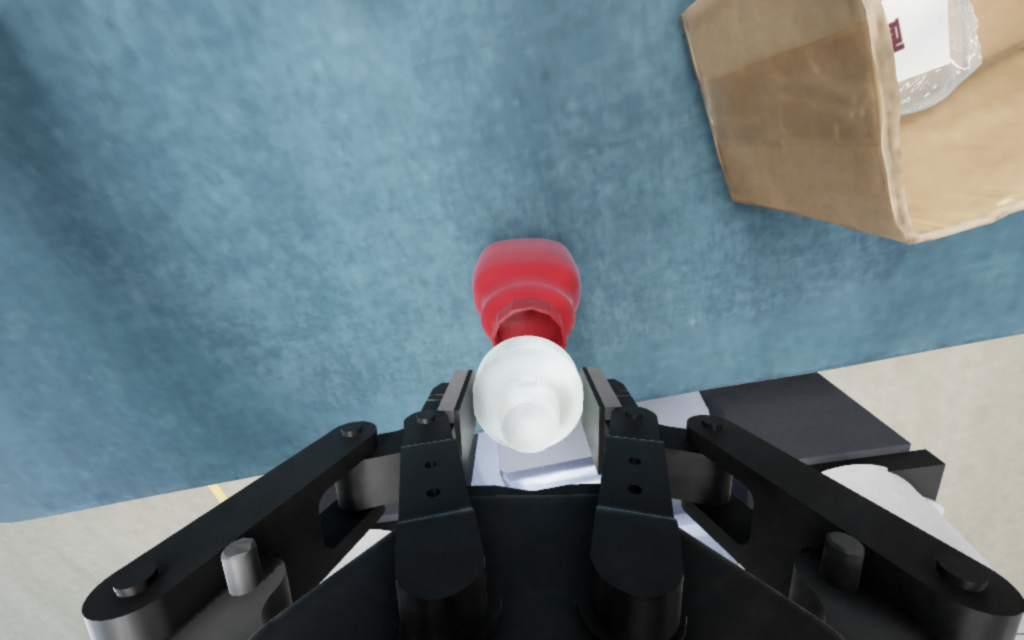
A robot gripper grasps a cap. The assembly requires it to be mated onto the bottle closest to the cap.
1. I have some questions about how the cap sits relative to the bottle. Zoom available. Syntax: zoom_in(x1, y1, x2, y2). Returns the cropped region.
zoom_in(410, 270, 650, 510)
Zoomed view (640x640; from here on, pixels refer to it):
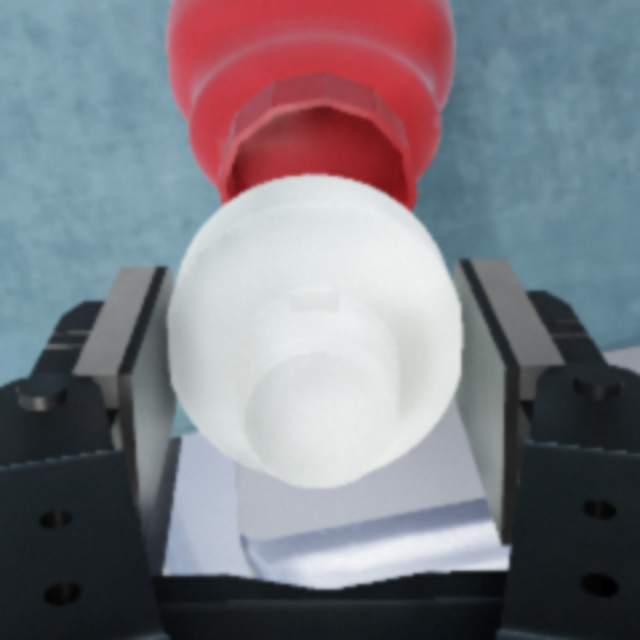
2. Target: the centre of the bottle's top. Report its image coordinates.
(317, 190)
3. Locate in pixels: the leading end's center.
(312, 306)
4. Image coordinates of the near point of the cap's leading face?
(306, 173)
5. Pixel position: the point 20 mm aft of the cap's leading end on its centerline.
(315, 364)
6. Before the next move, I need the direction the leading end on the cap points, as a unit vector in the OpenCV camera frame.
[0.02, -0.23, 0.97]
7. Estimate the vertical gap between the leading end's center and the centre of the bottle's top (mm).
34.2
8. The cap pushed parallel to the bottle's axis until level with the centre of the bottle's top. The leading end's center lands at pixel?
(309, 203)
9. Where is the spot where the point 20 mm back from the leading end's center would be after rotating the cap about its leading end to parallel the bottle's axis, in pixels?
(315, 387)
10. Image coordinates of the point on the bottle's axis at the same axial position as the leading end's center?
(323, 292)
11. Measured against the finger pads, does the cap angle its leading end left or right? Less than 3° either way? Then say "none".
none
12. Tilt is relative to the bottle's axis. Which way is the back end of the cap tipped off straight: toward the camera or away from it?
The back end is tipped toward the camera.
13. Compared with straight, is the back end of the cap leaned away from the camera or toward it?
Toward the camera
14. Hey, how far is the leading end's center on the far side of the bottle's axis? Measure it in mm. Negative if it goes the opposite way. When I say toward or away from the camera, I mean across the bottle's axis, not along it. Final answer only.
2.5
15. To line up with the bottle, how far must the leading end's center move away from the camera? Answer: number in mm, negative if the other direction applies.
-2.5
